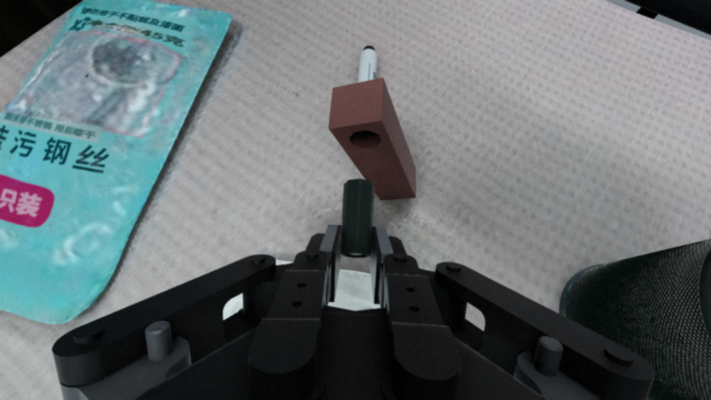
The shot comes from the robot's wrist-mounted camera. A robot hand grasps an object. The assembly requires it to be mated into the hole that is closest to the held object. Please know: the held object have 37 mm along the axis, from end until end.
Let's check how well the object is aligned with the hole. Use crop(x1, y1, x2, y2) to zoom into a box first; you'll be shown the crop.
crop(290, 100, 470, 280)
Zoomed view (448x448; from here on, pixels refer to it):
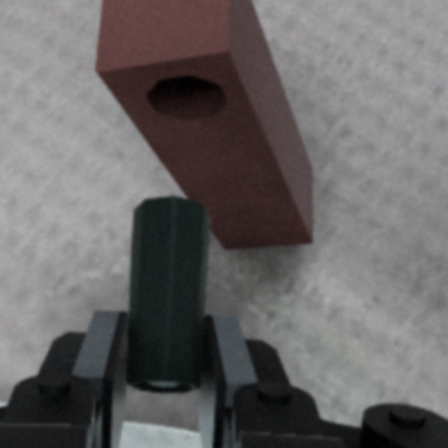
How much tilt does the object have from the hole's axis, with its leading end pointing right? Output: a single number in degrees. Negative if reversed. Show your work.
Leading end at (171, 211)
30 mm back along its center line: (165, 353)
If it were straight, that would be at (163, 353)
The difference has a component of 2.1 px right
At about 5.17 px/mm, that's 2.1 / 5.17 = 0.4 mm
Its tail end leans asin(0.4 / 30) = 1° that way, so its leading end points left
Final answer: -1
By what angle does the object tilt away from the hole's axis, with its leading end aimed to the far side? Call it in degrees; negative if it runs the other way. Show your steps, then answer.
If it were straight, the object would be seen about 66° from end-on
It's seen about 66° from end-on
Its tail end leans 66 - 66 = 0°
Final answer: 0
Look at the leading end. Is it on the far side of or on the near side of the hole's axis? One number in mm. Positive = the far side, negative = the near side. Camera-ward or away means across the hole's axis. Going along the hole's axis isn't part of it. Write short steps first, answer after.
Leading end at (171, 211), hole at (187, 99)
Gap along the axis ≈ 23.3 mm
Pushed straight in, it lands at (177, 114)
Its miss has a component of 16.3 px to the far side
Scale that way ≈ 2.51 px/mm
Offset = 16.3 / 2.51 = 6.5 mm
Final answer: 6.5
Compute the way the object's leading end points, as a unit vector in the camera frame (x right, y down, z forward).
[0.05, -0.93, 0.37]
